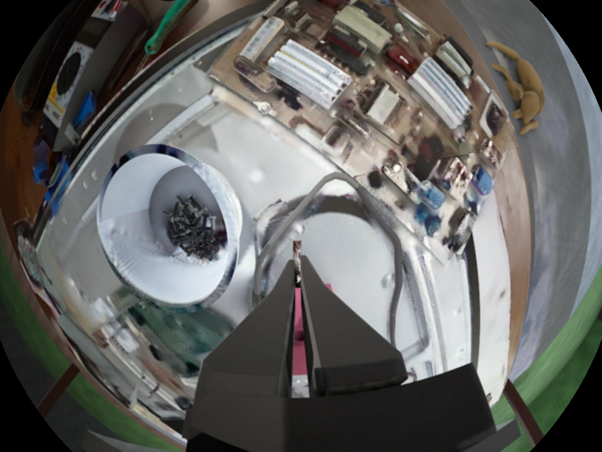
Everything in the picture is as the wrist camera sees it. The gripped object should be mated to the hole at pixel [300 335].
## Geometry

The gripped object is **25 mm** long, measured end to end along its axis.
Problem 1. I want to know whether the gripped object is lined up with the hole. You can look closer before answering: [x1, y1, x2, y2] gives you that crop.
[240, 210, 400, 370]
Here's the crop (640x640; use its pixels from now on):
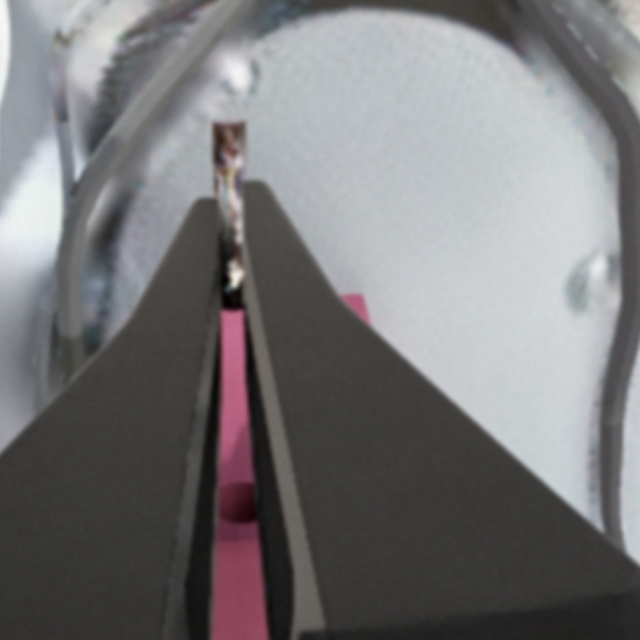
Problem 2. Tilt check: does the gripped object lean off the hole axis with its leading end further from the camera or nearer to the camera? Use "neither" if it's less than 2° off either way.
Nearer
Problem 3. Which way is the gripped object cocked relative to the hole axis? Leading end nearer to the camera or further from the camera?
Nearer
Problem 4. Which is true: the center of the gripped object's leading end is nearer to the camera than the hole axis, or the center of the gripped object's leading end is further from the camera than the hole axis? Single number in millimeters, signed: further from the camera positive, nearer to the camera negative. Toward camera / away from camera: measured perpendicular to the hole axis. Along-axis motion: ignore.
8.0
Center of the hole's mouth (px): (241, 502)
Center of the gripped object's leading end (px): (232, 304)
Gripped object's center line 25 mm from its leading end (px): (224, 121)
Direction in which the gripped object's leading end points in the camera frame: [0.03, 0.99, 0.16]
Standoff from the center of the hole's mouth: 28.6 mm
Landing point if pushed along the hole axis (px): (240, 466)
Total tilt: 6°
